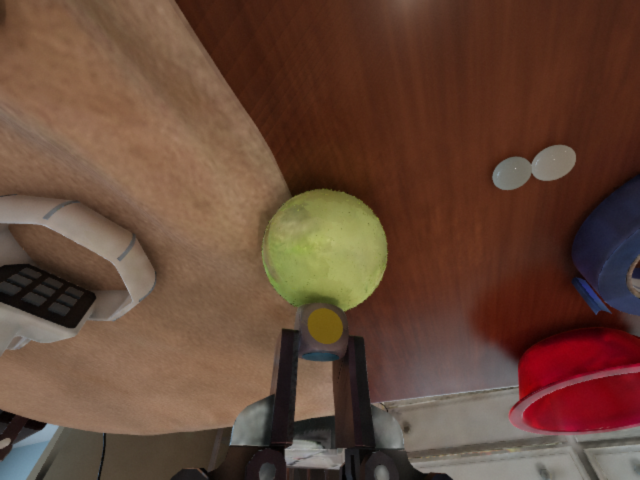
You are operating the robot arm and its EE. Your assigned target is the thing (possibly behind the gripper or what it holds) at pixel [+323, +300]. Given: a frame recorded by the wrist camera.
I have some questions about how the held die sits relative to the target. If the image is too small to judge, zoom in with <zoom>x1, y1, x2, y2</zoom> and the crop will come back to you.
<zoom>260, 260, 360, 360</zoom>
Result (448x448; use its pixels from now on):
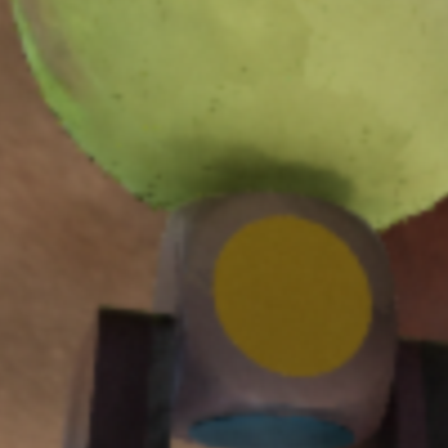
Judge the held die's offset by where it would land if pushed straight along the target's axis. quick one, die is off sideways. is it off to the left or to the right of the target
to the left
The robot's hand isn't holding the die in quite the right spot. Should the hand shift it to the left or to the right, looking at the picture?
It should shift it to the right.
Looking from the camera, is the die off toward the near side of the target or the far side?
Far side
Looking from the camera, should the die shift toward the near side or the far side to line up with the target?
Near side
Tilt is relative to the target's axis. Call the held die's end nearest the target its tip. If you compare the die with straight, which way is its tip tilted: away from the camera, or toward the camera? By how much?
Toward the camera, 15 degrees
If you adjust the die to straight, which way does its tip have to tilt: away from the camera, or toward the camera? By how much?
Away from the camera, 15 degrees
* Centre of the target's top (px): (284, 182)
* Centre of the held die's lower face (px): (265, 226)
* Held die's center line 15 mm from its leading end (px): (262, 382)
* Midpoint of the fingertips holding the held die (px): (260, 356)
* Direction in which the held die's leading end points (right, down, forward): [0.02, -0.82, 0.57]
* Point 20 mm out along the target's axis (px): (282, 367)
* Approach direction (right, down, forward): [0.02, -0.65, 0.76]
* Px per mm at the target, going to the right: 10.1
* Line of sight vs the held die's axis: 69 degrees
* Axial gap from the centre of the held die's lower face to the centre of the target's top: 3.2 mm
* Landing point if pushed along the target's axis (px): (266, 199)
